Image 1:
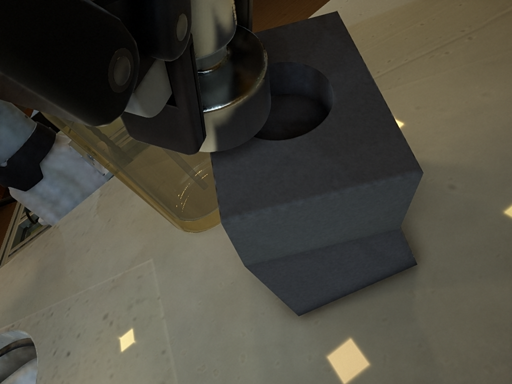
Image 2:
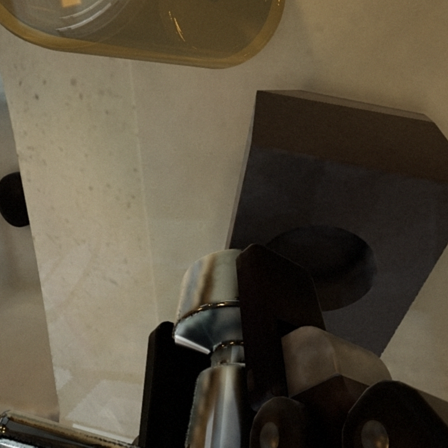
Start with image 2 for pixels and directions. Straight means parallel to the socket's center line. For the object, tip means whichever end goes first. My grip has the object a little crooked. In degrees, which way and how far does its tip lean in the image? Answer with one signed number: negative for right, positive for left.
2.3°
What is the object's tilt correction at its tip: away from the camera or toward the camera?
The tip needs 3.6° away from the camera.
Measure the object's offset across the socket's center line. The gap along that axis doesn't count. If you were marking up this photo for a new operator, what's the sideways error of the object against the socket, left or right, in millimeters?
Left, 22.3 mm
